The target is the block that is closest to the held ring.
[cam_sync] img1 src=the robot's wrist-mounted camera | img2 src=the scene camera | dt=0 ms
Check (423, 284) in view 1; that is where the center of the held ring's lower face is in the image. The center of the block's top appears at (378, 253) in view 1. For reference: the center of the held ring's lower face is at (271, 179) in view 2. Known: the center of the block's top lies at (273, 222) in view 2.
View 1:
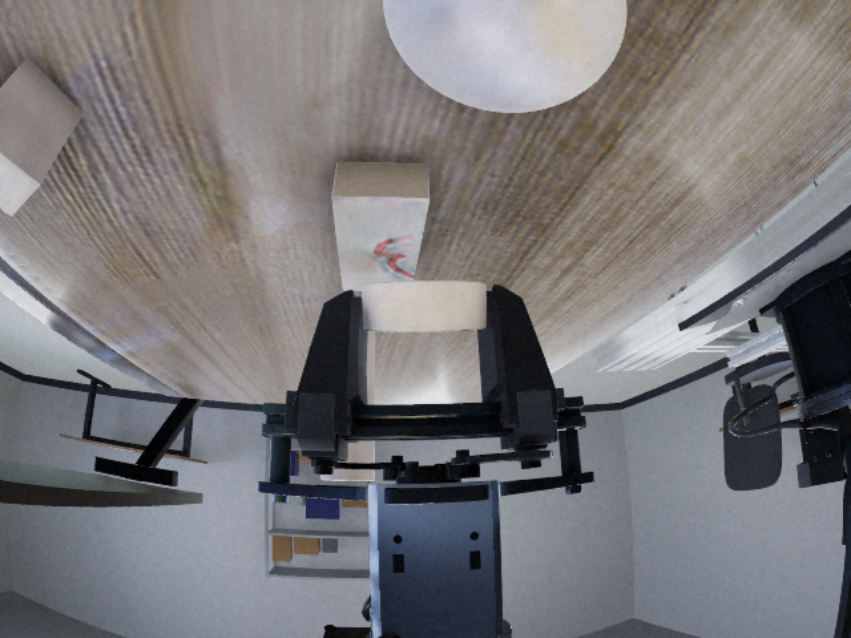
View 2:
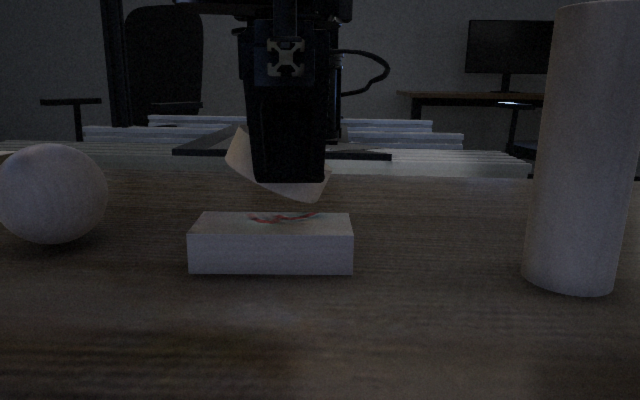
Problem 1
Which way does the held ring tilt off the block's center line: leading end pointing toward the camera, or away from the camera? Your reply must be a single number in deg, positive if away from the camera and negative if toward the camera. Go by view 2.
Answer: 0
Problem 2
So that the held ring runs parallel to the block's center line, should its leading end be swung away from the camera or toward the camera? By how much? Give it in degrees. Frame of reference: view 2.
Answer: 0°
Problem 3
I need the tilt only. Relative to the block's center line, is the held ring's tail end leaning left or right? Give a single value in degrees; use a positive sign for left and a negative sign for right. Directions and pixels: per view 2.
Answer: -25
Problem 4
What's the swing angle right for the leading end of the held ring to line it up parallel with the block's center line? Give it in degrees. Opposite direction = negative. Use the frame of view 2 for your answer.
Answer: 25
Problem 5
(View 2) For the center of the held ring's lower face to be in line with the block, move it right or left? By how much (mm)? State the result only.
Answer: right, 0.6 mm
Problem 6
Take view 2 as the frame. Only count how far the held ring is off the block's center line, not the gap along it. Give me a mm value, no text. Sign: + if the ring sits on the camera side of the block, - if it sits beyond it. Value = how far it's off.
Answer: -15.7
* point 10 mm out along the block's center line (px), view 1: (377, 277)
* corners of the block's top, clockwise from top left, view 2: (203, 210), (348, 212), (355, 235), (184, 233)
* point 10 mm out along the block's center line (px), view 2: (273, 196)
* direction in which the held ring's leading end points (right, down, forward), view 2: [-0.44, 0.88, 0.18]
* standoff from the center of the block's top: 13.2 mm
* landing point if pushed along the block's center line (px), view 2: (271, 211)
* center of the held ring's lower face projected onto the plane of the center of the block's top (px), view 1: (422, 251)
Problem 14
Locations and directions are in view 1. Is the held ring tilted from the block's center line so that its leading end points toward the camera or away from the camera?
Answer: toward
